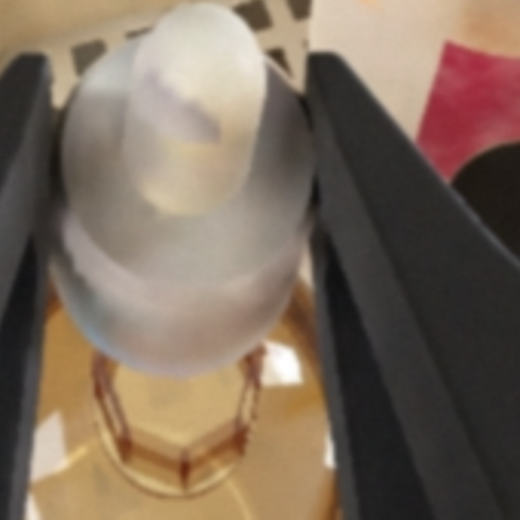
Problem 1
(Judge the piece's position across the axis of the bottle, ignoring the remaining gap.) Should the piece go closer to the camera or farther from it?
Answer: Closer
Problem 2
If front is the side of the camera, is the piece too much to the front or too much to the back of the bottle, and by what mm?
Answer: Too much to the back, 1.7 mm.
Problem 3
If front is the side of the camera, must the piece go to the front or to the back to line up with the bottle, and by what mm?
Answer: To the front, 1.7 mm.
